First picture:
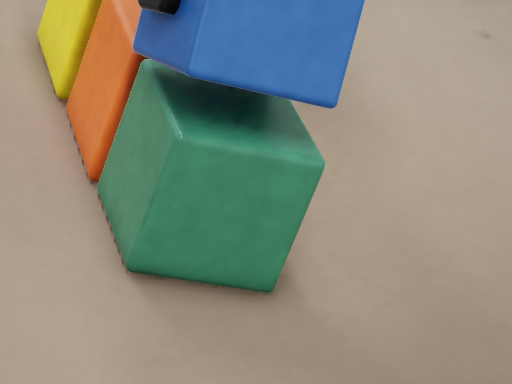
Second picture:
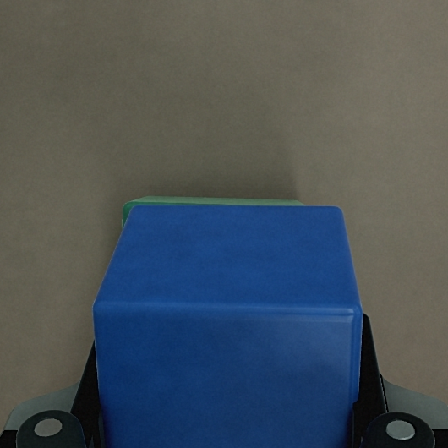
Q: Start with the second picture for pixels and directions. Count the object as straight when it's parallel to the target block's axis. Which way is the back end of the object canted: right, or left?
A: It's canted left.
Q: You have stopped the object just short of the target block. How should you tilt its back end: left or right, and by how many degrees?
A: Right, 2°
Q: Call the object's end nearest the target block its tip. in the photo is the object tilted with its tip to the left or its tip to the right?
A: right
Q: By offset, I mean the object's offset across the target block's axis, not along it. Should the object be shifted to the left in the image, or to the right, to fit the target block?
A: It should be shifted to the left.
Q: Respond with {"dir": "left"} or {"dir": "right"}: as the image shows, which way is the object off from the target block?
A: {"dir": "right"}
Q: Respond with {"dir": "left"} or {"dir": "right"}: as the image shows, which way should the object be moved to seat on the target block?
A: {"dir": "left"}
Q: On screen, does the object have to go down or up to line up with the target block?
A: Down
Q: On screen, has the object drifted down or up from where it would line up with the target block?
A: Up
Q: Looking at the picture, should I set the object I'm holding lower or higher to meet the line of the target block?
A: lower
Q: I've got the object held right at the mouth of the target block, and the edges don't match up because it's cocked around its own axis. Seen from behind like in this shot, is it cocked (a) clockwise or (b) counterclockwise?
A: b
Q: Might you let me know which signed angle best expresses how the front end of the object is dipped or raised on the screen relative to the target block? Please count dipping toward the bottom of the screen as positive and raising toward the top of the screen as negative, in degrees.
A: -20°
